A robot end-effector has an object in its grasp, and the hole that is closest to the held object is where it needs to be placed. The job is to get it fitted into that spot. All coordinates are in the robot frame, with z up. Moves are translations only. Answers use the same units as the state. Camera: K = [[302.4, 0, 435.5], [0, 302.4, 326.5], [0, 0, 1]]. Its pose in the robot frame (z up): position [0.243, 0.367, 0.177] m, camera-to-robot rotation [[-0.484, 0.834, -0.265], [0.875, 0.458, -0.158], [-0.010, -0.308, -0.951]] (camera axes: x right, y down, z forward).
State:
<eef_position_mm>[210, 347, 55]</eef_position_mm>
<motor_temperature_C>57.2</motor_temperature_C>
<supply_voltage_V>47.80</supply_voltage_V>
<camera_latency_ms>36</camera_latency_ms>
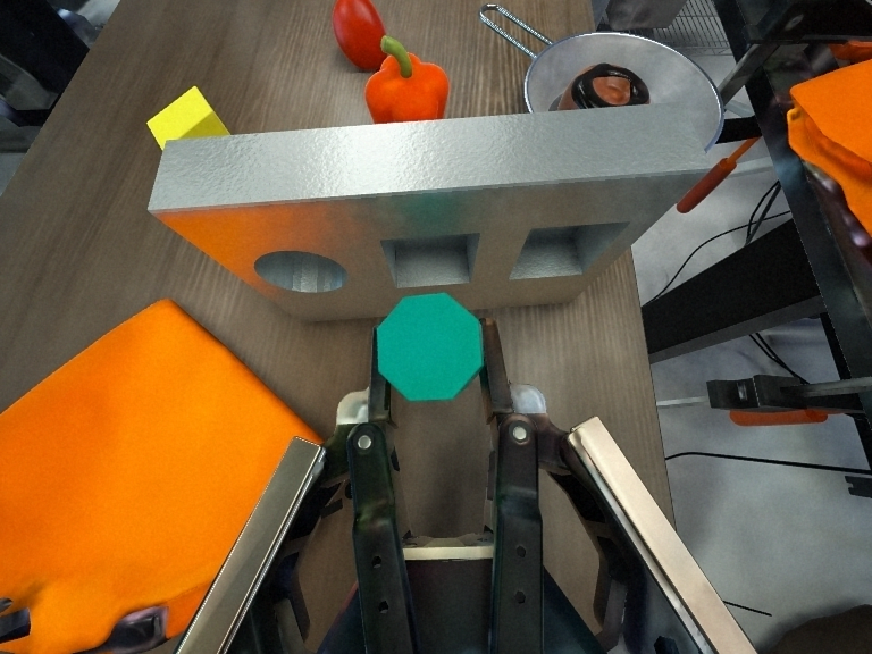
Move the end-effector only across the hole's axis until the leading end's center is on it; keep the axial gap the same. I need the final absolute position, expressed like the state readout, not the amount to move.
[210, 347, 55]
